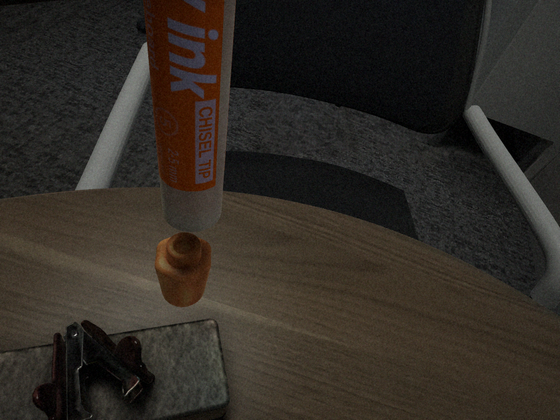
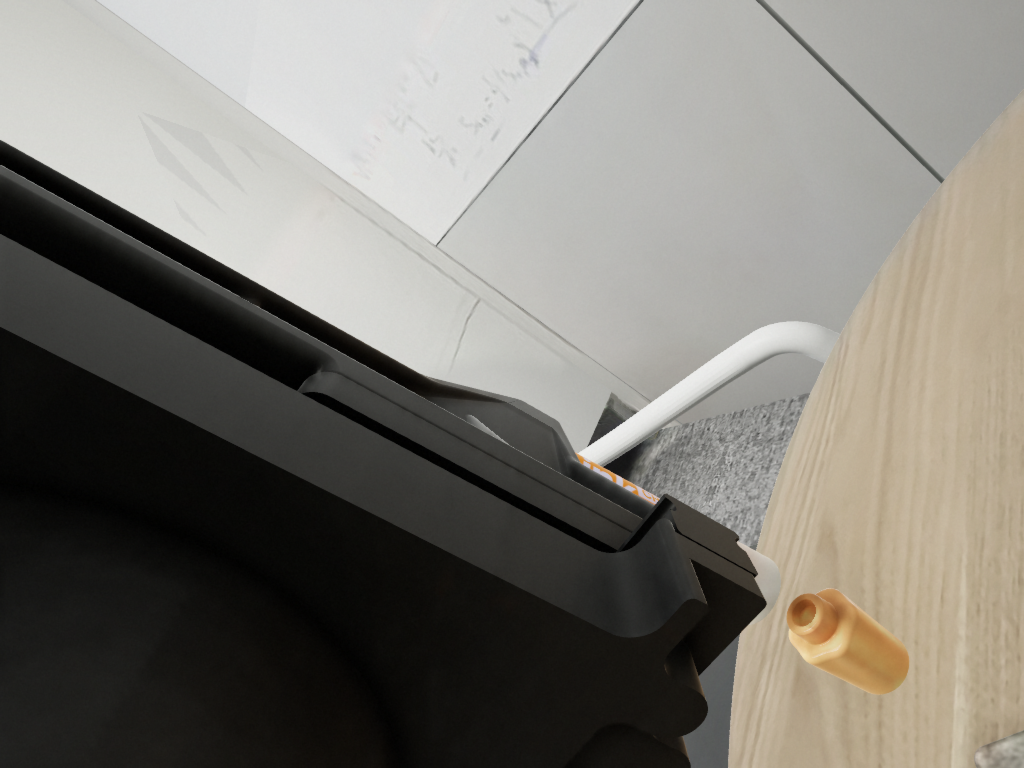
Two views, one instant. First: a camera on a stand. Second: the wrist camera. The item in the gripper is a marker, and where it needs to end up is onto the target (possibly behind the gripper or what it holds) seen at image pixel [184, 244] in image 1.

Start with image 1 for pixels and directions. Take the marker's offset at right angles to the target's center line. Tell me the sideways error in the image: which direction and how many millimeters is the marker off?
Right, 2.3 mm

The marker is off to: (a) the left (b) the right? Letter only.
b

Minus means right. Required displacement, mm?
2.3 mm

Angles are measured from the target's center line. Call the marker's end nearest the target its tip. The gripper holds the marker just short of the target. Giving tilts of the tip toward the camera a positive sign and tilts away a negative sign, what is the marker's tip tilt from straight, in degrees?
+5°

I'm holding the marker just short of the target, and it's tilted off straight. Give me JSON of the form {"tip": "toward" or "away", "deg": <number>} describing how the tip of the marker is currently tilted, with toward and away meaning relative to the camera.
{"tip": "toward", "deg": 5}

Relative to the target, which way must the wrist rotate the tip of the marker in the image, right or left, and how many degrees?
Left, 2 degrees

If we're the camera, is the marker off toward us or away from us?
away from us

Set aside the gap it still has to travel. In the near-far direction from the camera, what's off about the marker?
It's too far from the camera.

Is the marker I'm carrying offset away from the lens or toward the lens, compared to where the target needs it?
It's offset away from the lens.
